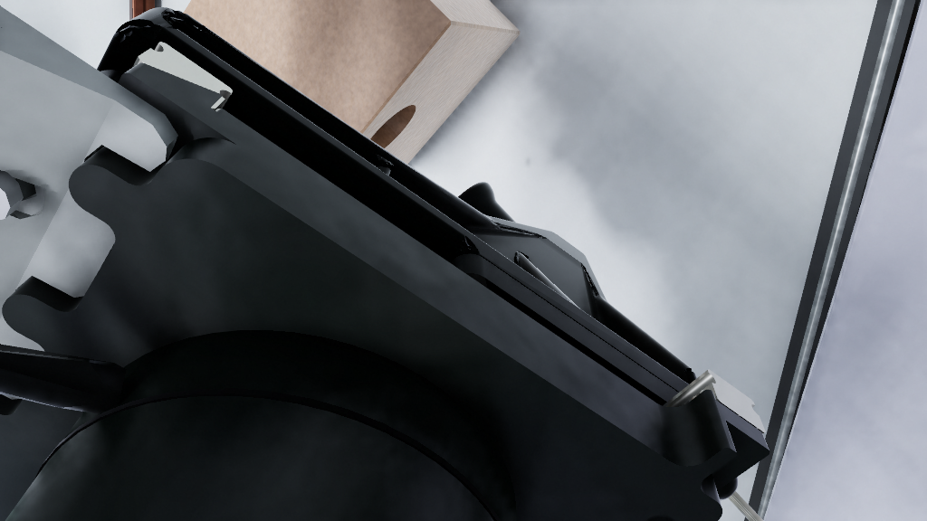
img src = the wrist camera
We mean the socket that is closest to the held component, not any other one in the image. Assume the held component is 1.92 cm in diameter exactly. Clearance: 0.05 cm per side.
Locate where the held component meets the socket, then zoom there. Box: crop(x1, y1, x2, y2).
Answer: crop(300, 70, 500, 270)
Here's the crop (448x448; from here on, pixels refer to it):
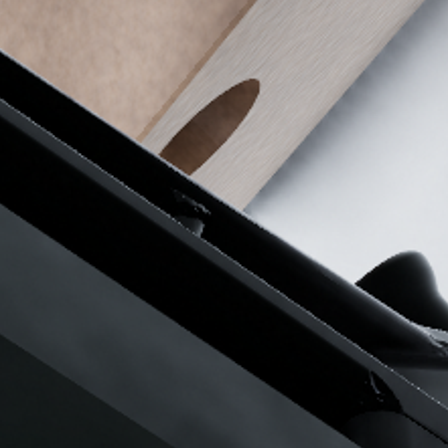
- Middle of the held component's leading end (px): (352, 299)
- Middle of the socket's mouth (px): (199, 140)
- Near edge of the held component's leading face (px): (340, 287)
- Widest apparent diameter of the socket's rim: 168 px
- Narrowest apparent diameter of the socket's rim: 41 px
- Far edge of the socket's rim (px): (213, 154)
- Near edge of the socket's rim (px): (184, 125)
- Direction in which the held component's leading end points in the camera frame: [-0.68, -0.72, 0.13]
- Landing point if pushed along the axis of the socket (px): (189, 134)

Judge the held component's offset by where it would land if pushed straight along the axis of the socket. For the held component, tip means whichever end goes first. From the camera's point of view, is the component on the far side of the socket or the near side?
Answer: The near side

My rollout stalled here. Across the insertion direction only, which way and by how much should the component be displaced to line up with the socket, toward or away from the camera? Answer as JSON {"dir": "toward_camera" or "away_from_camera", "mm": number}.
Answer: {"dir": "away_from_camera", "mm": 5.6}

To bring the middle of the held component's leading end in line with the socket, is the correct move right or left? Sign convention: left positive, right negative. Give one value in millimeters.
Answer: -0.4

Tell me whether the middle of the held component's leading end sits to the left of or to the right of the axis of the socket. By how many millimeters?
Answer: 0.4 mm left

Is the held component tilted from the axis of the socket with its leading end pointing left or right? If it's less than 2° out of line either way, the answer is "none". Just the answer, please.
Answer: none

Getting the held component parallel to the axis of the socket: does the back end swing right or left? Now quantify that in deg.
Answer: 1° right

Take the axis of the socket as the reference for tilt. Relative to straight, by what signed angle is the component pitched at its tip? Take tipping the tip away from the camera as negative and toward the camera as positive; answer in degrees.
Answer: -4°

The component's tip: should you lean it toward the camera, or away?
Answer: toward
